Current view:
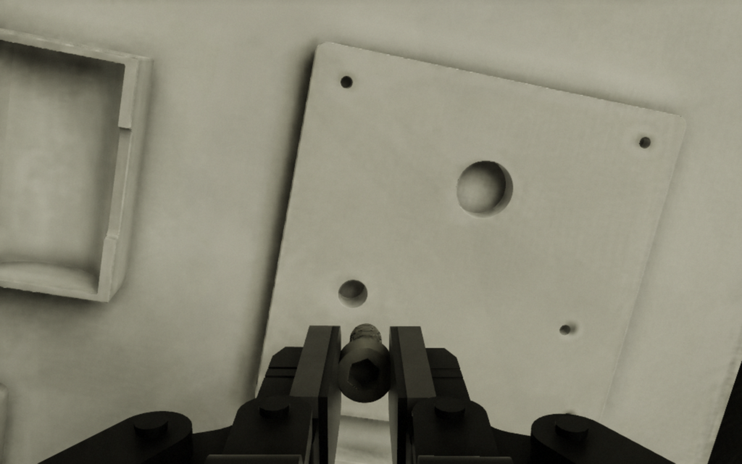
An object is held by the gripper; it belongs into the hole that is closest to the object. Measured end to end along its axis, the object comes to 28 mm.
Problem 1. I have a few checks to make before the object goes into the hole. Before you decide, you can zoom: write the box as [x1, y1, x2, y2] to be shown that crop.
[270, 250, 470, 450]
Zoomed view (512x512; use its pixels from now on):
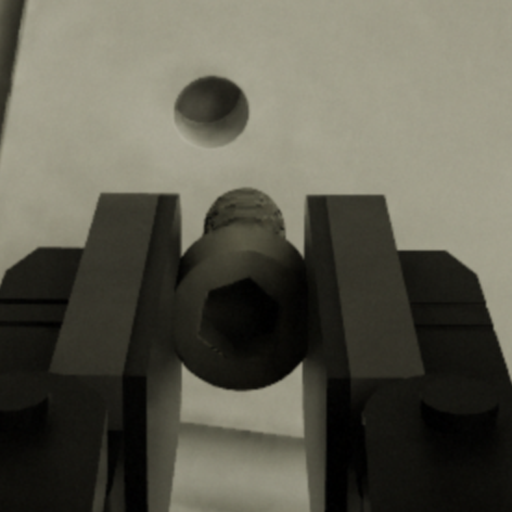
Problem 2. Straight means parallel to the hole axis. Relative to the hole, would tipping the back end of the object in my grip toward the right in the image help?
Yes
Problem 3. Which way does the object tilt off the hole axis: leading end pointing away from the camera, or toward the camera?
away
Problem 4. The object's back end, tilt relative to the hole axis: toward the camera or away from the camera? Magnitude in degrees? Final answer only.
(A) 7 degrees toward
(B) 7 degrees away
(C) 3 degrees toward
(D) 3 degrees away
A
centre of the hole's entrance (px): (211, 113)
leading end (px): (244, 227)
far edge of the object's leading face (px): (253, 265)
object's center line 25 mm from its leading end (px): (241, 310)
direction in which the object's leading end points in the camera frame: [0.00, -0.13, 0.99]
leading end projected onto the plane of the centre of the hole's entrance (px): (216, 115)
